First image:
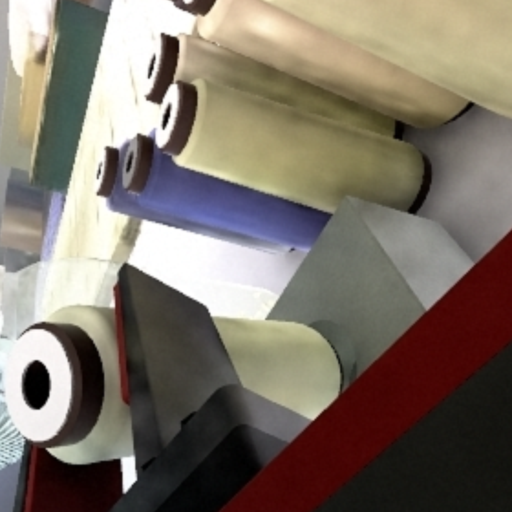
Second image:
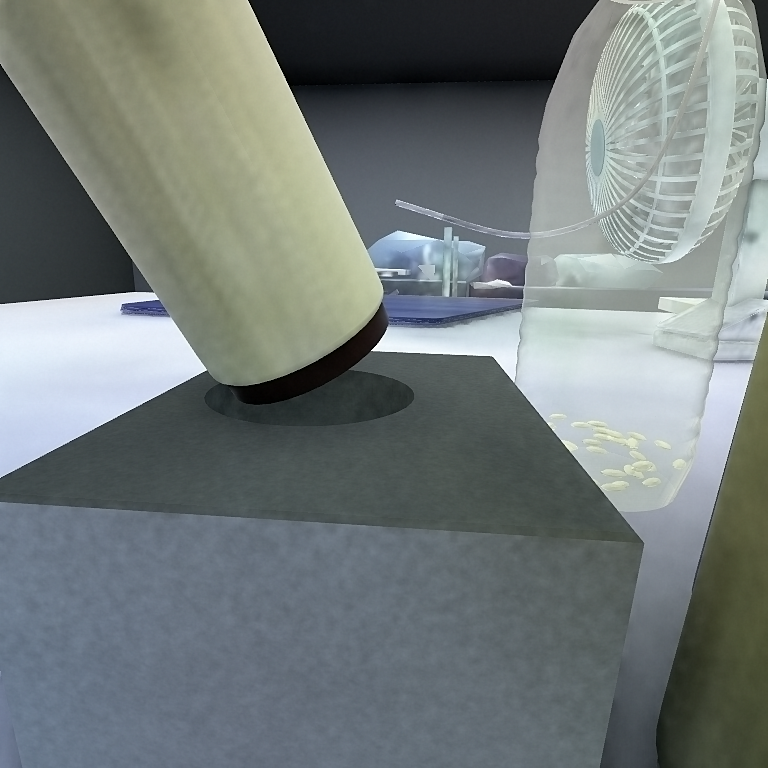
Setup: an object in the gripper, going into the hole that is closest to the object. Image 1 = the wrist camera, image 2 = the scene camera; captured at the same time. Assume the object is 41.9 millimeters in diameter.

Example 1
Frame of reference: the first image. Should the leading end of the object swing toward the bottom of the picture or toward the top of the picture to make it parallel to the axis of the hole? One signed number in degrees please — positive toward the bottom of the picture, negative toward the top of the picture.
4
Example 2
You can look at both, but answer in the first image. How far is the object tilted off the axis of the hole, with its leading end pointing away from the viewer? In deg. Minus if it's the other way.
29
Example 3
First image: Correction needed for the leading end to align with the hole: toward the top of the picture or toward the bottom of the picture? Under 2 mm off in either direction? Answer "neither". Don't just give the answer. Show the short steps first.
Leading end at (295, 376), hole at (315, 378)
Gap along the axis ≈ 9.9 mm
Pushed straight in, it lands at (316, 379)
Its miss has a component of 1.0 px toward the bottom of the picture
Scale that way ≈ 2.5 px/mm
Offset = 1.0 / 2.5 = 0.4 mm
So: neither
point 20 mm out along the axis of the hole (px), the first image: (273, 373)
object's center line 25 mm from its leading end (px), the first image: (263, 378)
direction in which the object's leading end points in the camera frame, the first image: [0.63, 0.03, 0.77]
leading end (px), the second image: (310, 349)
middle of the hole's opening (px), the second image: (312, 391)
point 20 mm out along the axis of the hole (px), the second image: (312, 305)
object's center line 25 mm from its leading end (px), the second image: (253, 248)
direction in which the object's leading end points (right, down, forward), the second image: [0.38, 0.78, 0.49]
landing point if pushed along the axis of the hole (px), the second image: (310, 391)
